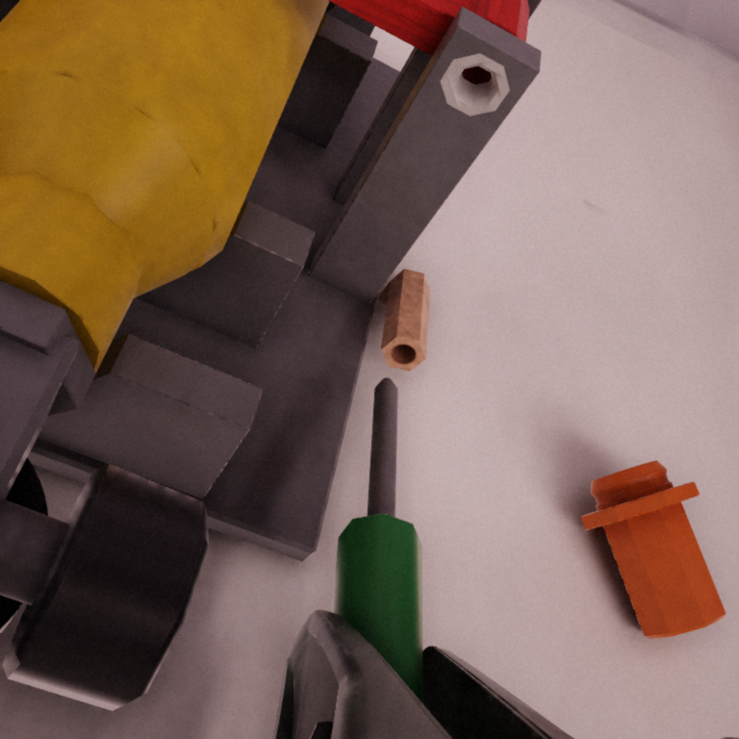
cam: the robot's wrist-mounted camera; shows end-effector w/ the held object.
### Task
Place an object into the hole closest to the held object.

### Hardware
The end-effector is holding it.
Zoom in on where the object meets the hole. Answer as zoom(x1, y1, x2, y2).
zoom(300, 280, 490, 470)
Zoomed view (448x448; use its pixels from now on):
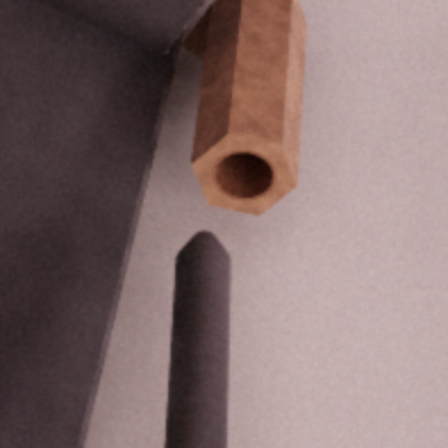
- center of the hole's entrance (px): x=244, y=175
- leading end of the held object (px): x=204, y=238
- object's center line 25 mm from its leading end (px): x=197, y=405
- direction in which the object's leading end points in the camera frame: [0.04, -0.64, 0.76]
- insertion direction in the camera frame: [0.09, -0.63, 0.77]
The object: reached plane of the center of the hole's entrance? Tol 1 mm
no
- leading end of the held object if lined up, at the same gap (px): x=236, y=253
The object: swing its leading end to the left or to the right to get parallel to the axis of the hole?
right
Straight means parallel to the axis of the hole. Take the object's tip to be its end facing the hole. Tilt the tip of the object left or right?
Right
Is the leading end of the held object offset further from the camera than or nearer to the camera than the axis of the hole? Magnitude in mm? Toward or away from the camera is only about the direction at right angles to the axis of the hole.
nearer, 1.8 mm
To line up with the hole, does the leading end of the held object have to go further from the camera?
yes
